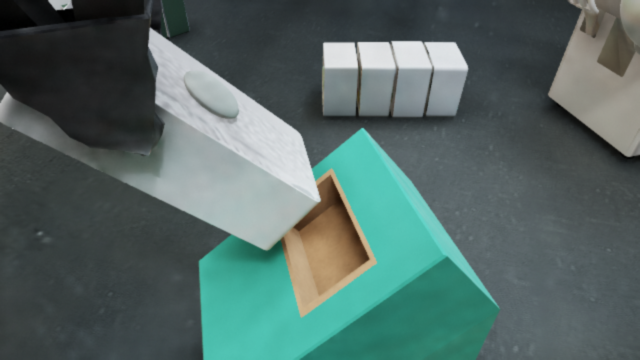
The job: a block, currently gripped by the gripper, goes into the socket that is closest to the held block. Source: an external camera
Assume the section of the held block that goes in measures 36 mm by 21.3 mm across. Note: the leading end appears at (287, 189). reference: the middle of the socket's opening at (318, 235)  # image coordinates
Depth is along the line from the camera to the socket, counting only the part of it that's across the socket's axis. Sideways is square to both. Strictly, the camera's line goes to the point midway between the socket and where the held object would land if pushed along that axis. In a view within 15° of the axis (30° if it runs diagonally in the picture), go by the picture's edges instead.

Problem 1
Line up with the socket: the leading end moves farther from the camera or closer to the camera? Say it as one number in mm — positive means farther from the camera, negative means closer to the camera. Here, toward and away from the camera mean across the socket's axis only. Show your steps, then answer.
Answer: Leading end at (287, 189), socket at (318, 235)
Gap along the axis ≈ 8.6 mm
Pushed straight in, it lands at (304, 203)
Its miss has a component of 29.8 px farther from the camera
Scale that way ≈ 2.09 px/mm
Offset = 29.8 / 2.09 = 14.3 mm
=> -14.3

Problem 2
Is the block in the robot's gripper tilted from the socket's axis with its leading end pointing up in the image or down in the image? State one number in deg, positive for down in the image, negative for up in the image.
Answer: -7

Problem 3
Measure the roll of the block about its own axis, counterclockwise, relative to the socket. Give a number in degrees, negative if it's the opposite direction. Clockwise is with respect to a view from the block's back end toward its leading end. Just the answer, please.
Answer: -3

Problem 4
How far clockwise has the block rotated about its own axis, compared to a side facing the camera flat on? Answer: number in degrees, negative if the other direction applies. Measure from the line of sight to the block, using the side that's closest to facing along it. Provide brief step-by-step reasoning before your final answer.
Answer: Across its leading end, its midline runs from (264, 211) to (310, 165)
Square to the camera, that would run from (268, 219) to (305, 158)
So it's rolled about 27° clockwise
=> 27

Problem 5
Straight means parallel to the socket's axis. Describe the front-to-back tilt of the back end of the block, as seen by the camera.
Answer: Leaning away from the camera
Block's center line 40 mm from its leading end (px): (168, 117)
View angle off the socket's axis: 49°
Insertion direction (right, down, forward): [0.60, 0.54, 0.59]
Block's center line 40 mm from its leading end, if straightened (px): (183, 104)
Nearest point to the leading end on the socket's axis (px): (299, 220)
